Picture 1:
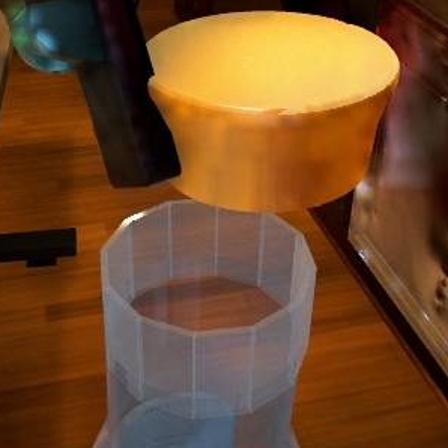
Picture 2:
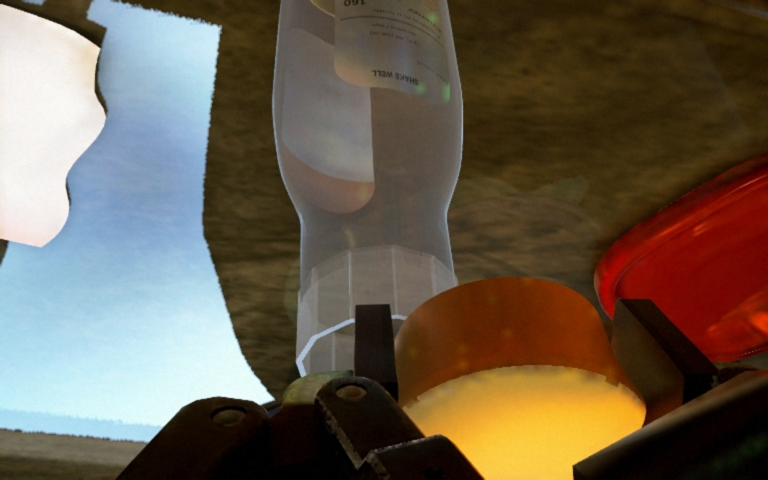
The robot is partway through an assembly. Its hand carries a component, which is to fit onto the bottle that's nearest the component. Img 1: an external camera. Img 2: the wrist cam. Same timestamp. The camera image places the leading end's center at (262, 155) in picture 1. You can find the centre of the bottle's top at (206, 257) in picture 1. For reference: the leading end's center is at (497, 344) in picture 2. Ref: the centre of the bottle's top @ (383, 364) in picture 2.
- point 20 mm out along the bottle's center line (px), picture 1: (207, 168)
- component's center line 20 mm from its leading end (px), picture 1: (263, 69)
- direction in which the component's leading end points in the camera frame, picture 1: [0.02, 0.87, 0.49]
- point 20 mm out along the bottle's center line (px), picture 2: (387, 442)
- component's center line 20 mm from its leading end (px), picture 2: (511, 426)
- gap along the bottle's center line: 6.3 mm
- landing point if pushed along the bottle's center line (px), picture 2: (493, 321)
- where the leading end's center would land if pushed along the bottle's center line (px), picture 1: (260, 179)
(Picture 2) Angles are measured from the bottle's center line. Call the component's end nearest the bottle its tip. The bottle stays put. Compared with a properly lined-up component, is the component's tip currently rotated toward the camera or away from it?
The tip is rotated 3° away from the camera.
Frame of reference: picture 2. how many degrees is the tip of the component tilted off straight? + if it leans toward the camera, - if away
-3°
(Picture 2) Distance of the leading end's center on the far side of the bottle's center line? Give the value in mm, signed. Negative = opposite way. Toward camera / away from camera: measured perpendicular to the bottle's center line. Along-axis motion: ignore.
-13.5
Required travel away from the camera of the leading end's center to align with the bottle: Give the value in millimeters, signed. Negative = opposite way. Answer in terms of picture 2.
+13.5
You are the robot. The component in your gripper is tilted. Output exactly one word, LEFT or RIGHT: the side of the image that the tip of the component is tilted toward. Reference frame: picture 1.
RIGHT
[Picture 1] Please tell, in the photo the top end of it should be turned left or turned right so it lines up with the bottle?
right
